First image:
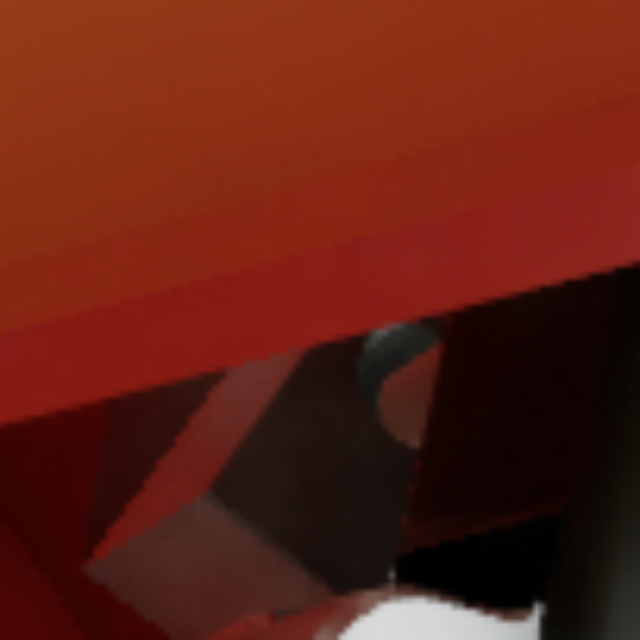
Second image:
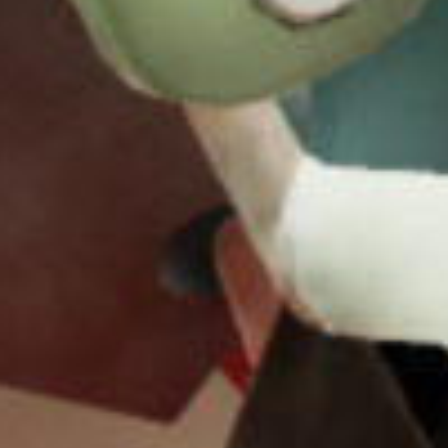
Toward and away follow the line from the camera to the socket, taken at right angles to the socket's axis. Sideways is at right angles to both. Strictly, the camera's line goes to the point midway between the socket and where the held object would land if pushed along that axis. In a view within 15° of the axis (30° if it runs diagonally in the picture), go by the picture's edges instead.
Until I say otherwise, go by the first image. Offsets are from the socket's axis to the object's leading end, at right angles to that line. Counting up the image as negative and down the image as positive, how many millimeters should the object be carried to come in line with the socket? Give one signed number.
-2.5 mm

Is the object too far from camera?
No

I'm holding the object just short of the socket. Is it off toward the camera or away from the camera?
It's off toward the camera.

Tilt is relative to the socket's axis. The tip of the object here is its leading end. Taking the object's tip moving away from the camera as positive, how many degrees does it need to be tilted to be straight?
11°
